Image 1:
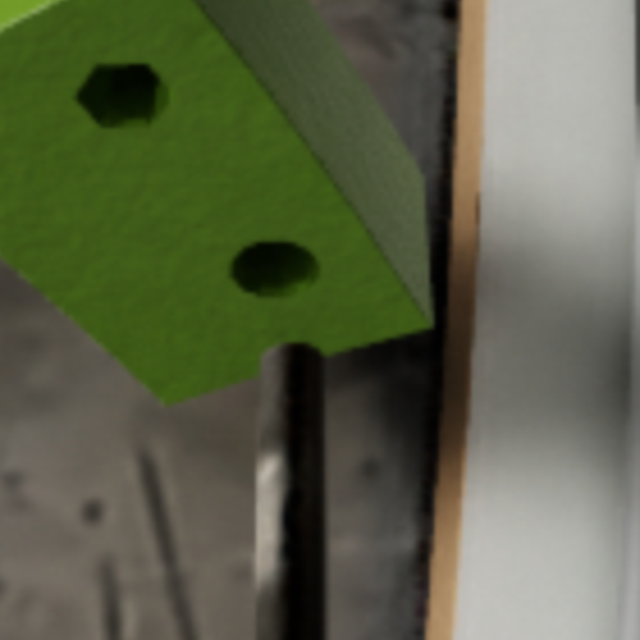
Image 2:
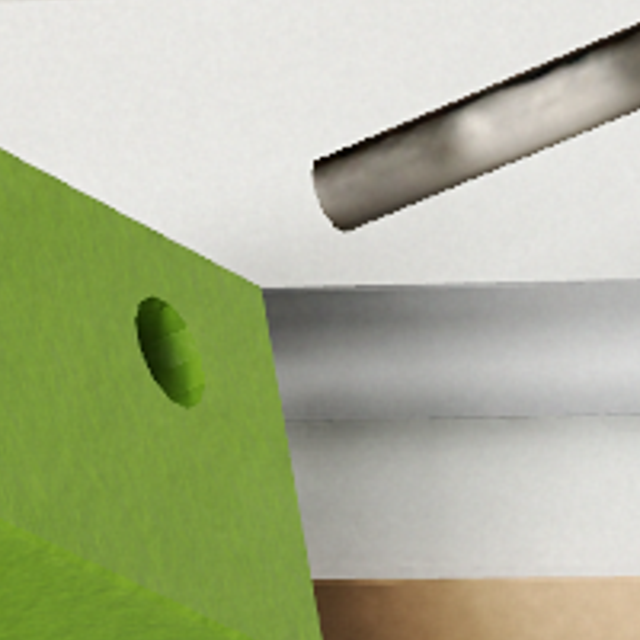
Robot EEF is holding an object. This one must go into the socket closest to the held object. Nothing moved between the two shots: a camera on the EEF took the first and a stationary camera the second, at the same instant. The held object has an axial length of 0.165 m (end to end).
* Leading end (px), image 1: [293, 362]
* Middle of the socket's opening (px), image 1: [274, 270]
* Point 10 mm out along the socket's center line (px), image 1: [272, 327]
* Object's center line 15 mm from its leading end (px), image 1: [291, 473]
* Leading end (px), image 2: [333, 195]
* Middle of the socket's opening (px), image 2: [170, 351]
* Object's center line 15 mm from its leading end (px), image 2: [482, 132]
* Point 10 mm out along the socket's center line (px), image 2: [264, 309]
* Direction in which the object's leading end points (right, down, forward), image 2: [-0.81, 0.37, 0.45]
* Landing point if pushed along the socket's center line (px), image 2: [133, 285]
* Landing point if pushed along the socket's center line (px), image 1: [296, 234]
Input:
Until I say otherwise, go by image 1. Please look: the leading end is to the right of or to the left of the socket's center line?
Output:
Right
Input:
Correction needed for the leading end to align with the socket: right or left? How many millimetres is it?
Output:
2.3 mm left
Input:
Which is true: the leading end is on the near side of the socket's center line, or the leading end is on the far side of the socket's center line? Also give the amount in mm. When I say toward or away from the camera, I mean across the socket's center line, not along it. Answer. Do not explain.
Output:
6.3 mm to the near side
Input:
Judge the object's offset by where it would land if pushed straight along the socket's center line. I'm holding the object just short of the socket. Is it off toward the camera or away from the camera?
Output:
It's off toward the camera.
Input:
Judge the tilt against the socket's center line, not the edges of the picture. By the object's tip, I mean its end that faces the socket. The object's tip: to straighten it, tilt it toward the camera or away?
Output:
Away, by 2°.
